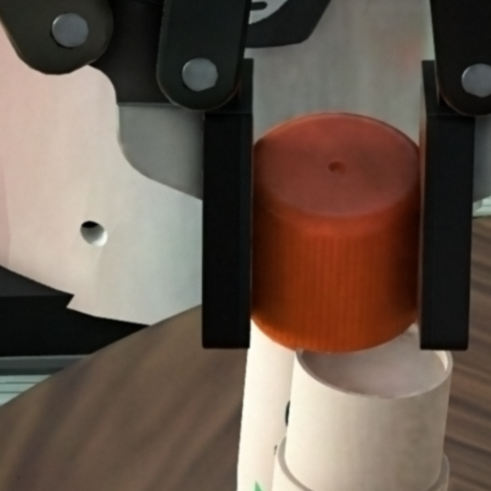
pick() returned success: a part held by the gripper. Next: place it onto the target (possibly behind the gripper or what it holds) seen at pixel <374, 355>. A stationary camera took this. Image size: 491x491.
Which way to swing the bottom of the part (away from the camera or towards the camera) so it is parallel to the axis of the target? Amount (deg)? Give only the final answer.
Towards, 11°

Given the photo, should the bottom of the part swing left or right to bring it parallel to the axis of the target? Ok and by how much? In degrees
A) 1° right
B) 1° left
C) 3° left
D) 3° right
C

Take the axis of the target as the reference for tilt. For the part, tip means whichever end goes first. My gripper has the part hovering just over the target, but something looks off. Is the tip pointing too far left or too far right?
Too far right.
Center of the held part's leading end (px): (332, 291)
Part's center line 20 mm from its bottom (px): (336, 189)
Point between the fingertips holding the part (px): (334, 320)
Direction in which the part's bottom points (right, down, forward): [-0.03, 0.74, 0.67]
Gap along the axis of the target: 10.2 mm
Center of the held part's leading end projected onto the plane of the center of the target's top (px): (326, 349)
